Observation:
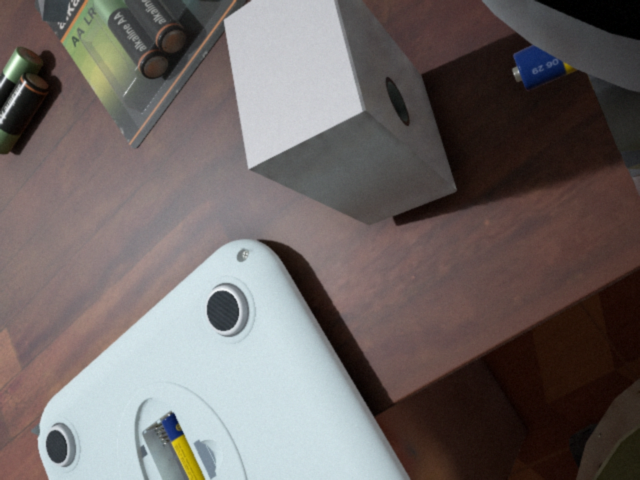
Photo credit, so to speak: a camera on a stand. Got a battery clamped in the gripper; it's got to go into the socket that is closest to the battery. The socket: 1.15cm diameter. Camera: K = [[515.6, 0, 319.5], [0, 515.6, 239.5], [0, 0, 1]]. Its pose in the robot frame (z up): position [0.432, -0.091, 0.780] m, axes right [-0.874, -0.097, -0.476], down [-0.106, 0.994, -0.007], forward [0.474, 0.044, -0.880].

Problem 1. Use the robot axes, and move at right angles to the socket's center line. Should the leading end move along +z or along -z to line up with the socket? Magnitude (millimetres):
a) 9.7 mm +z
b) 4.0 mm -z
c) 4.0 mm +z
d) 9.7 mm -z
a

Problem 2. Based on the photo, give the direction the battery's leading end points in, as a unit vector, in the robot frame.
[0.91, 0.42, 0.02]

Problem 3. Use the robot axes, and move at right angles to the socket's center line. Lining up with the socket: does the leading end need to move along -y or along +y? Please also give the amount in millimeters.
3.7 mm -y

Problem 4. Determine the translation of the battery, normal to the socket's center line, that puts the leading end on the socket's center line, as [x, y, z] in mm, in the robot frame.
[1.7, -3.7, 9.7]

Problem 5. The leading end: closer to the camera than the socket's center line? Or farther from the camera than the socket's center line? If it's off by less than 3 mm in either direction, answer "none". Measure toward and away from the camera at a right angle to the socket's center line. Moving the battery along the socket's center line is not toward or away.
farther

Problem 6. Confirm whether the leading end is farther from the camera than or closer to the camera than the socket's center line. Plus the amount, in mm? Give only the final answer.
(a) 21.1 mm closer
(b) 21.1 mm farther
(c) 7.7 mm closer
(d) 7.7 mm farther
d

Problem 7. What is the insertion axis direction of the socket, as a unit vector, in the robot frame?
[0.90, 0.43, 0.00]

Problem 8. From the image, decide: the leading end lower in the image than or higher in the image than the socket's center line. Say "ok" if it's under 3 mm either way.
lower

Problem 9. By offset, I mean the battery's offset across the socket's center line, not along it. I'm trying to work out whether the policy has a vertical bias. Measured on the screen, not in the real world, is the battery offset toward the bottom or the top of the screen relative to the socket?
Bottom

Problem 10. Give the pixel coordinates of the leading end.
(514, 75)

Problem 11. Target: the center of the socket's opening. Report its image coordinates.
(397, 101)

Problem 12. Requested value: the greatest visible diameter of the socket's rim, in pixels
43

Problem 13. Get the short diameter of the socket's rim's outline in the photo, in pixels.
10

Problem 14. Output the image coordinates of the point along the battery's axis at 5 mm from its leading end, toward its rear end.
(534, 66)

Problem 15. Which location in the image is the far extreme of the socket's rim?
(402, 100)

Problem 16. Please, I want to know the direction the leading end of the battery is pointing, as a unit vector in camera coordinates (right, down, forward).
[-0.84, 0.32, 0.43]

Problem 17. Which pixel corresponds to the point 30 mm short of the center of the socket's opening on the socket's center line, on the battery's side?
(509, 46)

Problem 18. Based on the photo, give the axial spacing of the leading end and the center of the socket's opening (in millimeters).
28.4

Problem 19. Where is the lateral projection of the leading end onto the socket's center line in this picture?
(502, 49)

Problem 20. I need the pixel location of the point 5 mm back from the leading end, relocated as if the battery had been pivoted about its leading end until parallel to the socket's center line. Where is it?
(533, 66)

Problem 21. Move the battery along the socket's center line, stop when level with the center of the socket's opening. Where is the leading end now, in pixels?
(414, 122)

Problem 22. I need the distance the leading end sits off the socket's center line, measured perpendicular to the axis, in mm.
10.5
